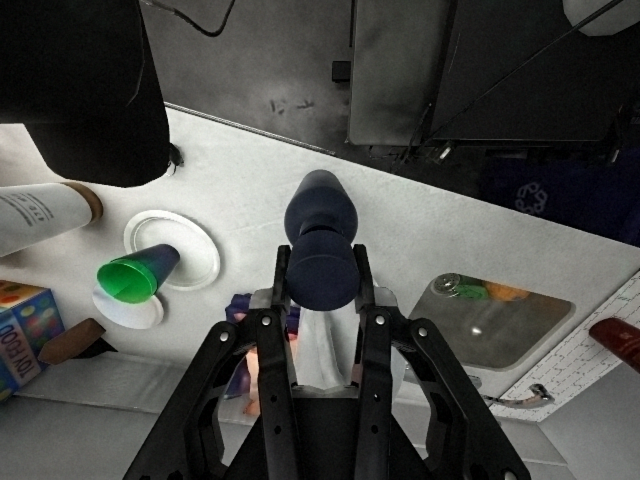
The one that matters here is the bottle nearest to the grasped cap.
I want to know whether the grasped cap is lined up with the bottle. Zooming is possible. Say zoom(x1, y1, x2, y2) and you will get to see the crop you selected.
zoom(280, 190, 400, 310)
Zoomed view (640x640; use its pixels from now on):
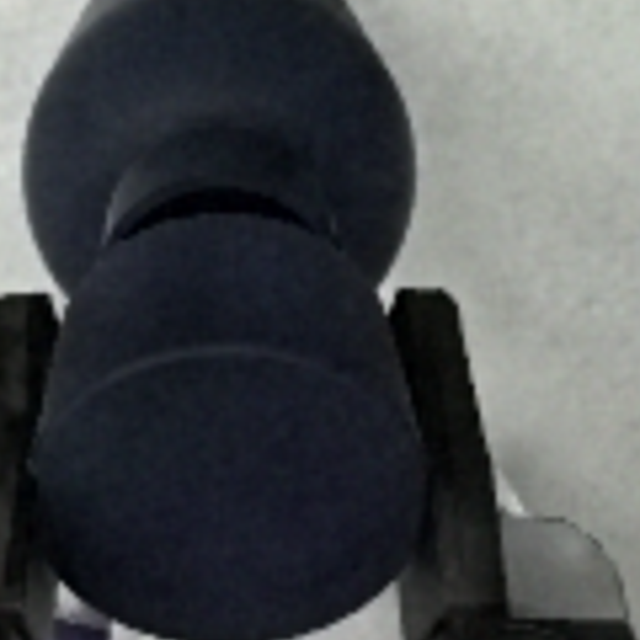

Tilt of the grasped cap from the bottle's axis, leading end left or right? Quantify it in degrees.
0°
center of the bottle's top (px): [221, 294]
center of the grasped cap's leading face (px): [224, 357]
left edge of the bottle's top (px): [92, 297]
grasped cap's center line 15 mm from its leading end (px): [226, 433]
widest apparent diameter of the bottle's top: 258 px
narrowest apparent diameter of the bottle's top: 228 px
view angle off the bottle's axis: 26°
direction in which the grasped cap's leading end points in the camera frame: [0.00, -0.50, 0.87]
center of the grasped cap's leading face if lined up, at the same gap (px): [222, 356]
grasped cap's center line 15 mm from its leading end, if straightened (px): [226, 423]
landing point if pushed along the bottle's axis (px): [223, 295]
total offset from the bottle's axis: 0.4 mm
